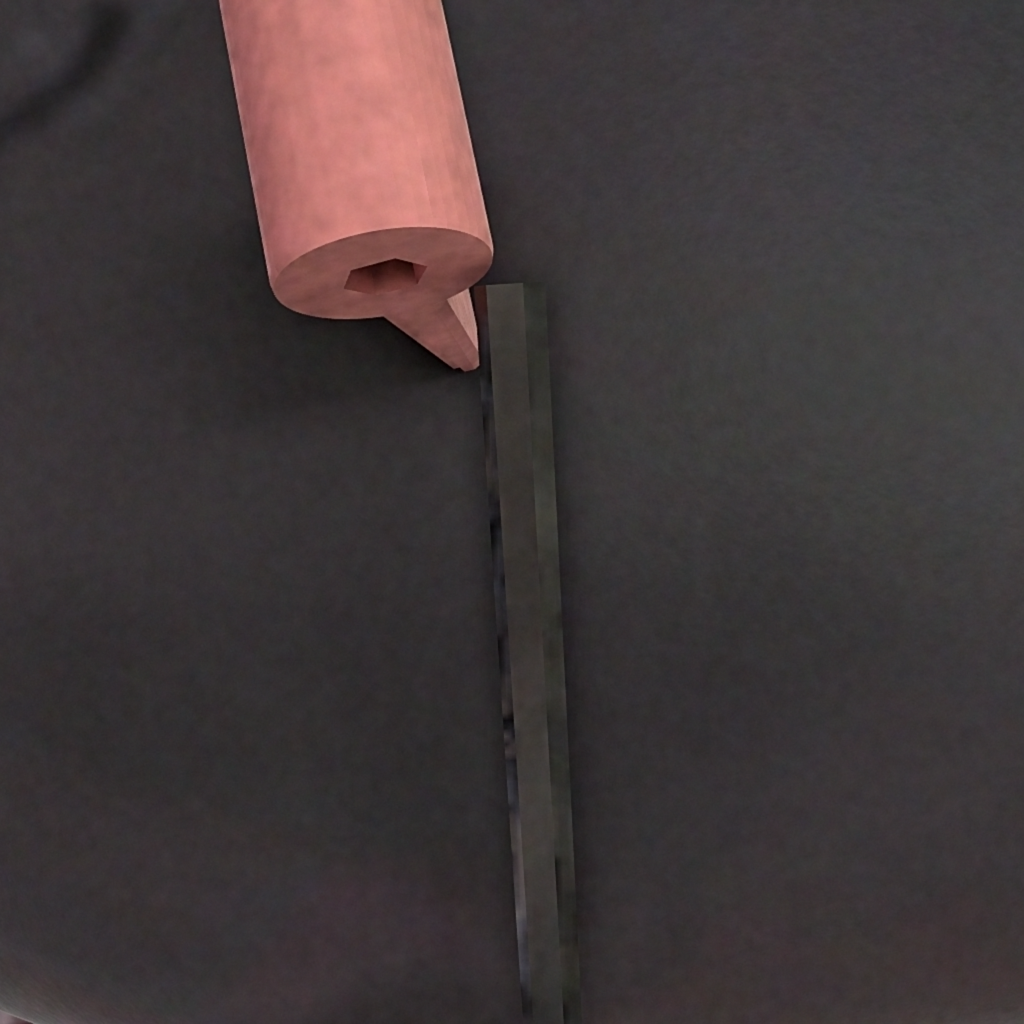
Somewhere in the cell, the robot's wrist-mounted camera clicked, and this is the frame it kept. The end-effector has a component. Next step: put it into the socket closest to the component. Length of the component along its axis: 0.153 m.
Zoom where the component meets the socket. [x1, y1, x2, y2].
[210, 150, 690, 630]
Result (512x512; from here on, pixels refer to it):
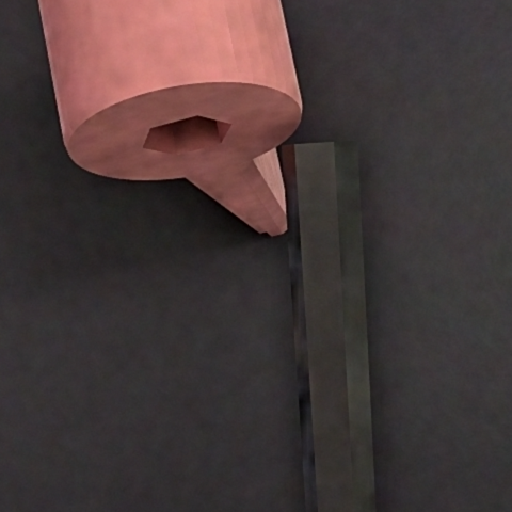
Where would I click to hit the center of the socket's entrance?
[186, 136]
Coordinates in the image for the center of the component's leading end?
[319, 142]
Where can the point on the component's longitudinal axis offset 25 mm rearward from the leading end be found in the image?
[337, 473]
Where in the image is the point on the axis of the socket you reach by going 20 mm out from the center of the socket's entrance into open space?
[241, 413]
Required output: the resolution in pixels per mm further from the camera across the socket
5.6
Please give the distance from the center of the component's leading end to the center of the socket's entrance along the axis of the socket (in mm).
1.8 mm
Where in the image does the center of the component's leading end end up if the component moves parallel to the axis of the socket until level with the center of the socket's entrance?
[314, 119]
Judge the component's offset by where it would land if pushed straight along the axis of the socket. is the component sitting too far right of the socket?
yes
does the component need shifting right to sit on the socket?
no
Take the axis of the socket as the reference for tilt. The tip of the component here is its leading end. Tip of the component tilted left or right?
Right
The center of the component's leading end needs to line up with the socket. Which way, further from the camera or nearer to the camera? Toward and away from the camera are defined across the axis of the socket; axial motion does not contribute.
Nearer
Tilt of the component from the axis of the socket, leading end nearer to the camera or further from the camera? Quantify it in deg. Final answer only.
Nearer, 20 deg
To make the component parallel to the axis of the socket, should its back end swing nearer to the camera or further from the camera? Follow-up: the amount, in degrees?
Nearer, 20 deg
